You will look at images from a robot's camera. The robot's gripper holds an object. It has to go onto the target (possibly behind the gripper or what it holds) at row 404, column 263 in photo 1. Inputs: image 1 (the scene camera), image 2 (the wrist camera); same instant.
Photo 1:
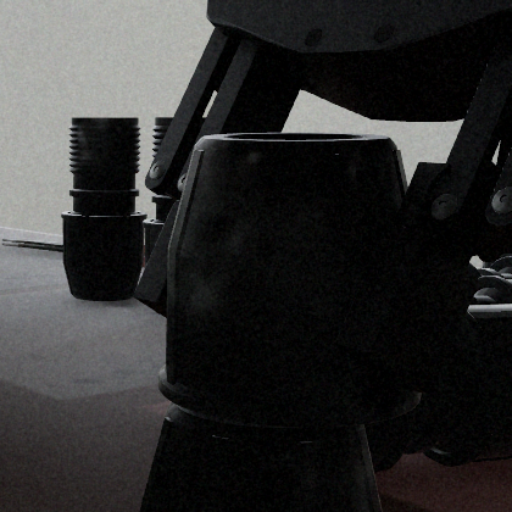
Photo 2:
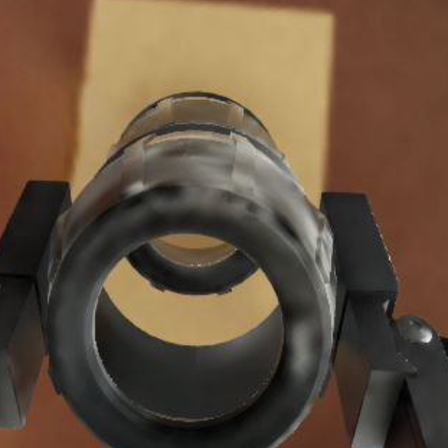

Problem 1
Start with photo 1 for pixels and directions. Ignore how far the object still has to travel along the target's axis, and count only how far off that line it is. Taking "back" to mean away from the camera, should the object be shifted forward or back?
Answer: forward
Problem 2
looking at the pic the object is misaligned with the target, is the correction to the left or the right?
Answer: to the left
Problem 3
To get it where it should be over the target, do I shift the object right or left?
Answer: left
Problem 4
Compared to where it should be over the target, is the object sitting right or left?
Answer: right
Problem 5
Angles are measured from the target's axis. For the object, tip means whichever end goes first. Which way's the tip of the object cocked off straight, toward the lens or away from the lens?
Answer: Away
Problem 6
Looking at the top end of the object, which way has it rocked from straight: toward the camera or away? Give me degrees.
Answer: Toward the camera, 2°
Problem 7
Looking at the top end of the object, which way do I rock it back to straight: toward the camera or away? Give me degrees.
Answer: Away from the camera, 2°
